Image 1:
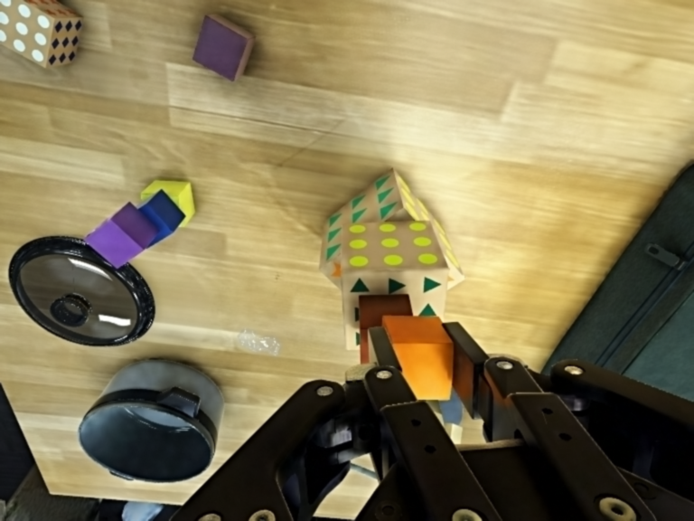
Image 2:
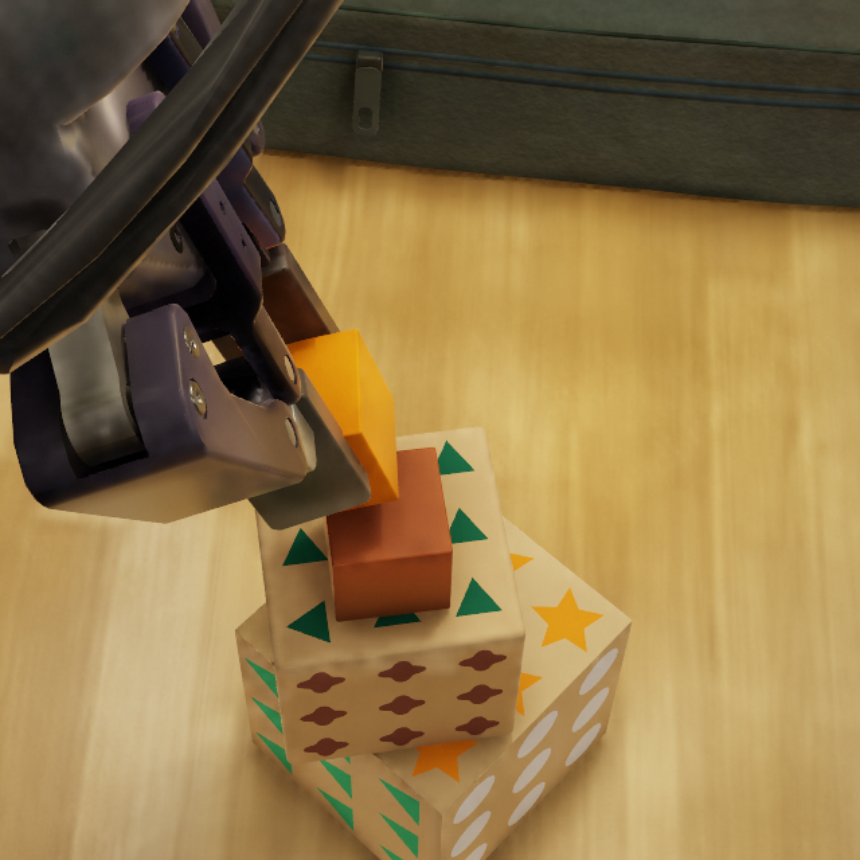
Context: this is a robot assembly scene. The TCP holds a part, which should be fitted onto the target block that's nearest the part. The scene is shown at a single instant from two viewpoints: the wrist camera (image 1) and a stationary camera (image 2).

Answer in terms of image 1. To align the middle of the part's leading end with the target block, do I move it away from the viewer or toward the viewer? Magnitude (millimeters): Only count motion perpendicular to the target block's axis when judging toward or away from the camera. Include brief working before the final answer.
Image 1: leading end at (408, 341), target block at (387, 347)
Image 2: leading end at (337, 460), target block at (385, 504)
Let g be the gap along the axis, d the offset away from image 1's camera, and s the offset to the right in image 1
s ≈ 10.0 mm
In image 1 it looks -1.9 mm out along the axis: 0.71 g + 0.7 d - 0.03 s = -1.9
In image 2 it looks -9.6 mm across the axis (right is positive): 0.97 d - 0.26 s = -9.6
Solving: g = 4.9 mm, d = -7.2 mm
Final answer: Away, 7.2 mm

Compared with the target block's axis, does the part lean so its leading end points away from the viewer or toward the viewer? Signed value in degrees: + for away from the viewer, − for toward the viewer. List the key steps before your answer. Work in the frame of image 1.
Leading end at (408, 341)
20 mm back along its center line: (418, 364)
If it were straight, that would be at (414, 376)
The difference has a component of 9.1 px toward the viewer
At about 1.7 px/mm, that's 9.1 / 1.7 = 5.4 mm
Its back end leans asin(5.4 / 20) = 16° that way, so its leading end points away from the viewer
Final answer: 16

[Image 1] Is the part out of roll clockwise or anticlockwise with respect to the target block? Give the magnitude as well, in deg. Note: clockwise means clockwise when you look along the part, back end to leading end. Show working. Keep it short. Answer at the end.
Across its leading end, its midline runs from (380, 341) to (436, 341)
Matched to the target block, that would run from (380, 343) to (436, 339)
So it's rolled about 5° clockwise
Final answer: Clockwise, 5°

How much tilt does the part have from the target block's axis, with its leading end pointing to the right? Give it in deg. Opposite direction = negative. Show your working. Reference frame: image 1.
Leading end at (408, 341)
20 mm back along its center line: (418, 364)
If it were straight, that would be at (414, 376)
The difference has a component of 5.4 px to the right
At about 2.49 px/mm, that's 5.4 / 2.49 = 2.2 mm
Its back end leans asin(2.2 / 20) = 6° that way, so its leading end points to the left
Final answer: -6
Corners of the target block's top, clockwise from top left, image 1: (359, 328), (416, 327), (413, 365), (360, 366)
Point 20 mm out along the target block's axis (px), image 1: (391, 381)
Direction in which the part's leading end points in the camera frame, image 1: [-0.06, -0.28, 0.96]
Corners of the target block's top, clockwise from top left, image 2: (317, 458), (436, 445), (454, 552), (331, 567)
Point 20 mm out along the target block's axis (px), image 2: (384, 453)
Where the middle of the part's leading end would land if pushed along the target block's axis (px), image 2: (338, 472)
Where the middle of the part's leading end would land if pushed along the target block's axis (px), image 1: (407, 333)
